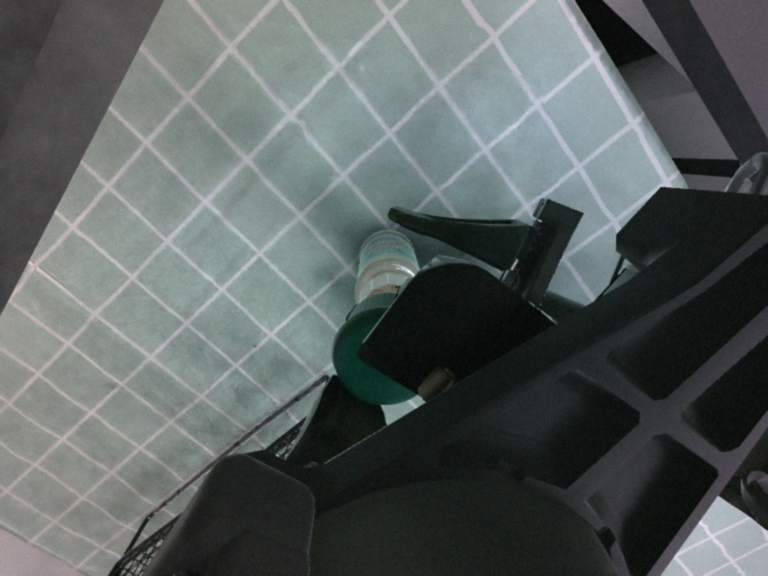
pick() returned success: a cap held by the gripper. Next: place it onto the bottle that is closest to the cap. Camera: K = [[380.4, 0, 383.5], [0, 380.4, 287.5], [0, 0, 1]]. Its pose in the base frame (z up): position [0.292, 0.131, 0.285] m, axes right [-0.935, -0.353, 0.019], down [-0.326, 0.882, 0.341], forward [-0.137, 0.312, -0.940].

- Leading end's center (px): (388, 332)
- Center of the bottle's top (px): (391, 314)
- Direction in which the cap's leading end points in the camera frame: [0.05, -0.31, 0.95]
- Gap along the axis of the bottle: 21.2 mm
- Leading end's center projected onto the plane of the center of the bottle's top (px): (387, 310)
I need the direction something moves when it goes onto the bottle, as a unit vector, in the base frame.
[0.00, 0.00, -1.00]
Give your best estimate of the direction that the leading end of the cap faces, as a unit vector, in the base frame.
[-0.08, 0.00, -1.00]
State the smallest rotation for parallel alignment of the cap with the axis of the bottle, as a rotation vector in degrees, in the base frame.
[0, -4, 0]
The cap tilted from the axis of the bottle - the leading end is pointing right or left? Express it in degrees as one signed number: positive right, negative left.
4
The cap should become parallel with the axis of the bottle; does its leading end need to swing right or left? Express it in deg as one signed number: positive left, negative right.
4
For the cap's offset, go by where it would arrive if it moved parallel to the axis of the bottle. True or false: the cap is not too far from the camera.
True
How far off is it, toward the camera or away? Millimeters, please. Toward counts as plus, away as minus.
+2.0 mm
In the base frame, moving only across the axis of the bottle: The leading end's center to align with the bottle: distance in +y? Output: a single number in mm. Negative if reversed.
1.0
